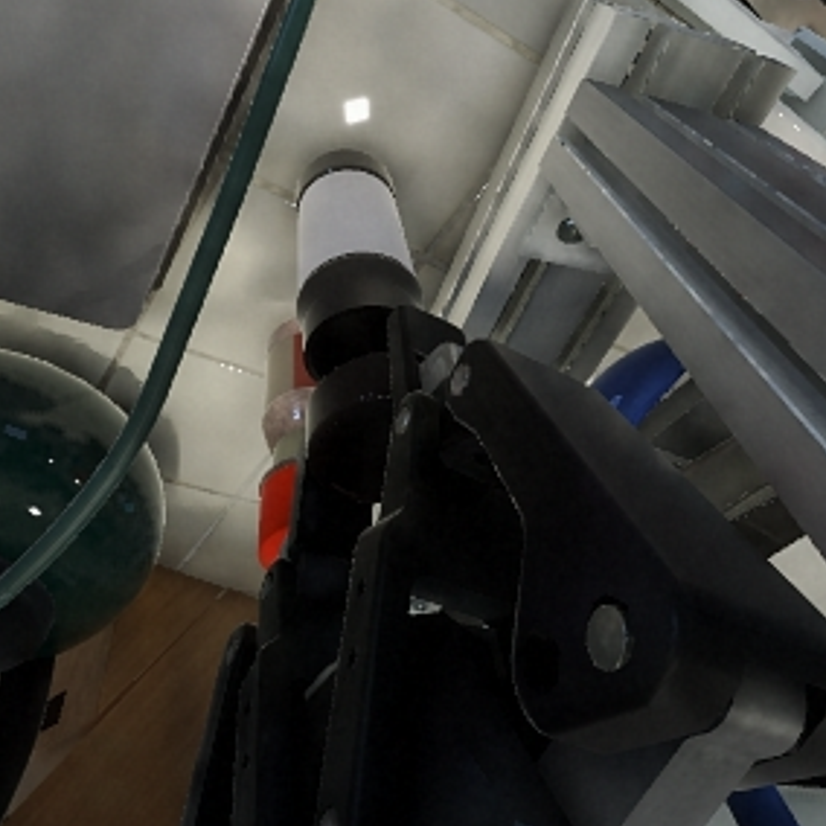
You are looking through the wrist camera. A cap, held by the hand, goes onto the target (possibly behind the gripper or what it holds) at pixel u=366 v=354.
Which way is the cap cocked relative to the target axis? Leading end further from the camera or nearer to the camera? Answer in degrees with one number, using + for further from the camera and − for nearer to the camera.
1

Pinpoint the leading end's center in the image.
x=387, y=409

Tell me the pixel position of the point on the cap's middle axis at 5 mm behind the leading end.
x=389, y=424

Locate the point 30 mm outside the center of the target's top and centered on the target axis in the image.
x=378, y=434

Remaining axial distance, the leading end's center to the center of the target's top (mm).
23.7 mm

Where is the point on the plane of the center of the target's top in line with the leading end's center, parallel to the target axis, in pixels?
x=376, y=348

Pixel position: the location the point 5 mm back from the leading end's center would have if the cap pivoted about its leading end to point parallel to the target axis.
x=389, y=424
